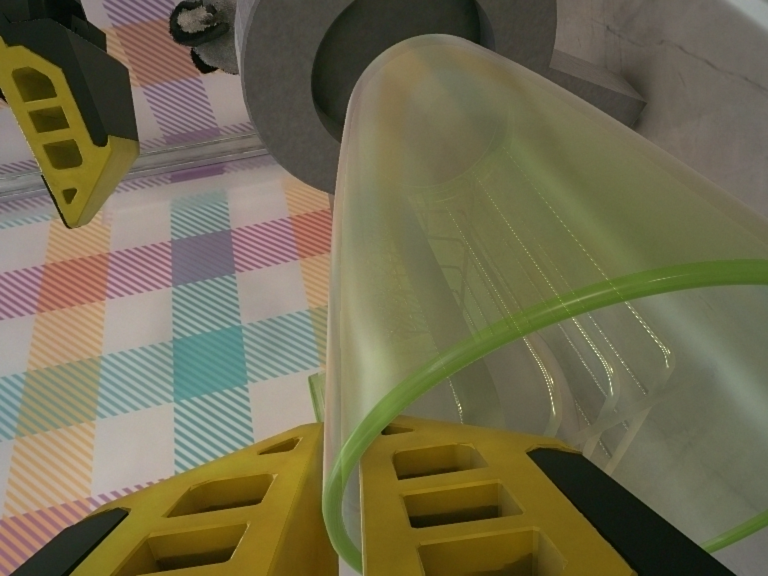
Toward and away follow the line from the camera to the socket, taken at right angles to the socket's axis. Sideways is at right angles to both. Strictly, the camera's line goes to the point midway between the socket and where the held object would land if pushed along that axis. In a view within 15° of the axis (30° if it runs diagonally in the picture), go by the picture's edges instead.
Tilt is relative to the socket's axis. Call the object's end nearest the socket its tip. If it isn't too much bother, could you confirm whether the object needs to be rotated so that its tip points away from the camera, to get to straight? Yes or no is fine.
No
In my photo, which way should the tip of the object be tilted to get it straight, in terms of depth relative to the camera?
Toward the camera
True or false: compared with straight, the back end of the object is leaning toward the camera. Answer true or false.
true
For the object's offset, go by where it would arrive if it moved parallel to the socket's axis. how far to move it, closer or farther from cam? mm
closer, 13.1 mm
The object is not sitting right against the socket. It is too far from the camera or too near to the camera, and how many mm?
Too far from the camera, by 13.1 mm.
